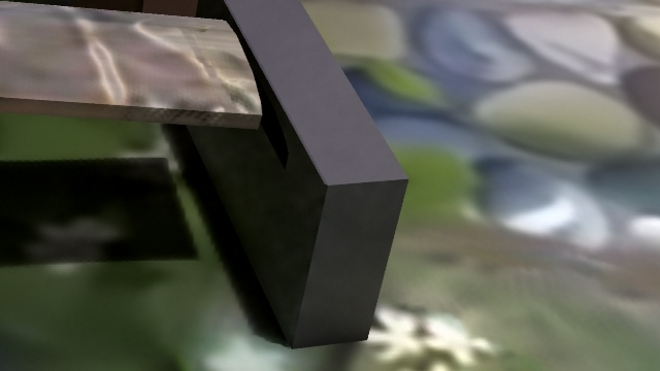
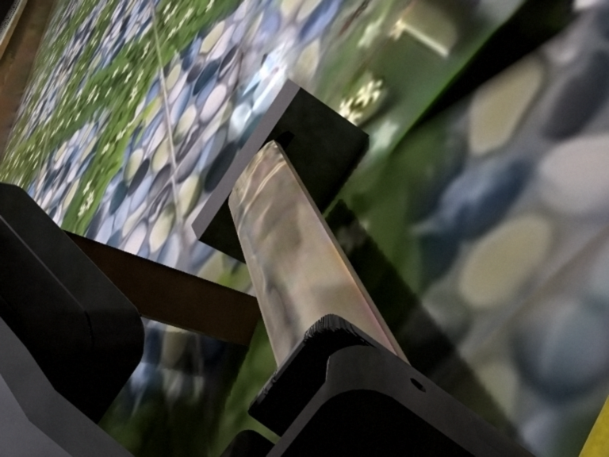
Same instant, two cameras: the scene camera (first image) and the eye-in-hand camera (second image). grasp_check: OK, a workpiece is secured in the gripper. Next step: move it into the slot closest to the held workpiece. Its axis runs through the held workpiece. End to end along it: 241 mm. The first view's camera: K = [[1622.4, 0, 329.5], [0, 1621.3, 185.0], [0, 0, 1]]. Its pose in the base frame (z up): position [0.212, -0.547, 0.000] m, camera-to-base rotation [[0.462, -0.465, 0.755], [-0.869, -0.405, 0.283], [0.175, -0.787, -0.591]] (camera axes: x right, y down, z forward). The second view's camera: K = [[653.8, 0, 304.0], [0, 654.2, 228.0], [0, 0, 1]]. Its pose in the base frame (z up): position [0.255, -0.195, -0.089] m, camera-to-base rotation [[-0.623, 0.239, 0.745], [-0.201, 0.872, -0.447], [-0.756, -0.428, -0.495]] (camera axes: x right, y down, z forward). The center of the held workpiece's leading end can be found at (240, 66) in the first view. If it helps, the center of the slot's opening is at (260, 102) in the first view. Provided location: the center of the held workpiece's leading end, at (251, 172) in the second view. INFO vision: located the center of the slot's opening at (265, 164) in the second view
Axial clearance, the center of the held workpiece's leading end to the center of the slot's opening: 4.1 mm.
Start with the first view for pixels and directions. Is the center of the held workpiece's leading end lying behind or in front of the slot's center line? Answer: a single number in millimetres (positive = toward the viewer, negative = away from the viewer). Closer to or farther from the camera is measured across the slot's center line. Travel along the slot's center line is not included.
-2.4
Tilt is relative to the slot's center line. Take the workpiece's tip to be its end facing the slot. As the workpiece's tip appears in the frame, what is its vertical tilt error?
Tip tilted down
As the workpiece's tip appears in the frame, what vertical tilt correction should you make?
Tip tilted up
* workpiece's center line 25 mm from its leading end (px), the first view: (152, 60)
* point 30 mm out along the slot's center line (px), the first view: (154, 109)
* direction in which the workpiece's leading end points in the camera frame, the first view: [0.92, 0.04, 0.38]
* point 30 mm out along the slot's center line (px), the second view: (280, 182)
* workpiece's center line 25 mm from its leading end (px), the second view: (257, 187)
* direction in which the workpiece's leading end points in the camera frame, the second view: [-0.21, -0.41, 0.89]
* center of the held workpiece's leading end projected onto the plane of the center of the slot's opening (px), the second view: (249, 170)
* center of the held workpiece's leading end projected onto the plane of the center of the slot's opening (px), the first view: (255, 66)
